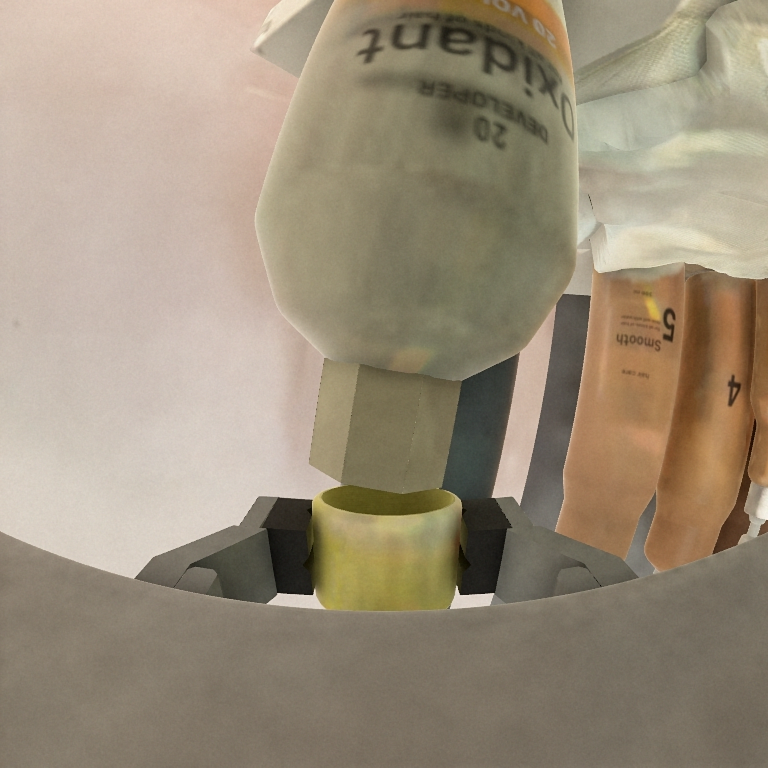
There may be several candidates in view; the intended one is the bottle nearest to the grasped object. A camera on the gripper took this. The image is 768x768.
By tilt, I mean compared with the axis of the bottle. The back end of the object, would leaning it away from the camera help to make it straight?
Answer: Yes
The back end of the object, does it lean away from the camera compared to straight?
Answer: No
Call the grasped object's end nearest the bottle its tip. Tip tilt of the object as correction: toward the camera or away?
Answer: As correction, the tip should be tilted 5° toward the camera.
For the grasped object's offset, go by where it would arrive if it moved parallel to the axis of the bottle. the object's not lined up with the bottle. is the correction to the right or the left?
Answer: to the left
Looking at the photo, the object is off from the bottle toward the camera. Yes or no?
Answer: No
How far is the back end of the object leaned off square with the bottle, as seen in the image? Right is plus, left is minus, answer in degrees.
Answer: 9°
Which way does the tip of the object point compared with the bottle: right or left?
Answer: Left
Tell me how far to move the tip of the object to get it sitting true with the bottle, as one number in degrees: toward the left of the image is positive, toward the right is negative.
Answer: -9°
